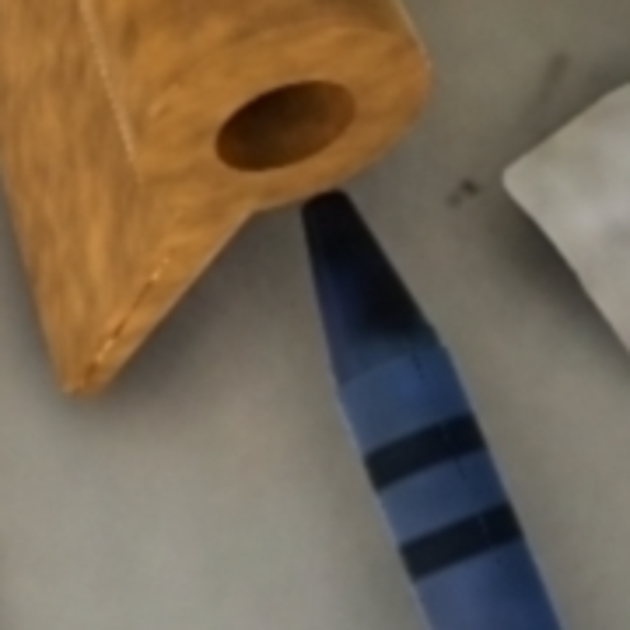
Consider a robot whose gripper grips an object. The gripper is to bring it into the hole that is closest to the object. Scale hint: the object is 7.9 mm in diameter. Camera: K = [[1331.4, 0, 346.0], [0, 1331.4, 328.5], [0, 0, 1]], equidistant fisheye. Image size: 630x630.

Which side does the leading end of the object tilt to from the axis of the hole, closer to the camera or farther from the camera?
Closer
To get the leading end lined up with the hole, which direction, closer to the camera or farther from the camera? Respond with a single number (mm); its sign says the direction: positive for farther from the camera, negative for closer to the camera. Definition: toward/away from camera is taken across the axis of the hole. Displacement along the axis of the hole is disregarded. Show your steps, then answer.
Leading end at (321, 198), hole at (286, 127)
Gap along the axis ≈ 6.3 mm
Pushed straight in, it lands at (290, 123)
Its miss has a component of 2.1 px closer to the camera
Scale that way ≈ 7.53 px/mm
Offset = 2.1 / 7.53 = 0.3 mm
=> 0.3
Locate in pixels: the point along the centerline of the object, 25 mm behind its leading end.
(465, 552)
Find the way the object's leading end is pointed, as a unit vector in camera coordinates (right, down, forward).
[-0.37, -0.91, 0.20]
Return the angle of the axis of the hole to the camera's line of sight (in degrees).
59°
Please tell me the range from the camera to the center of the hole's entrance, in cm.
9.2 cm
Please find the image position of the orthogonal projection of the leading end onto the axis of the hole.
(316, 202)
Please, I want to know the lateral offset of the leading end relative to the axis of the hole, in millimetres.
0.5 mm
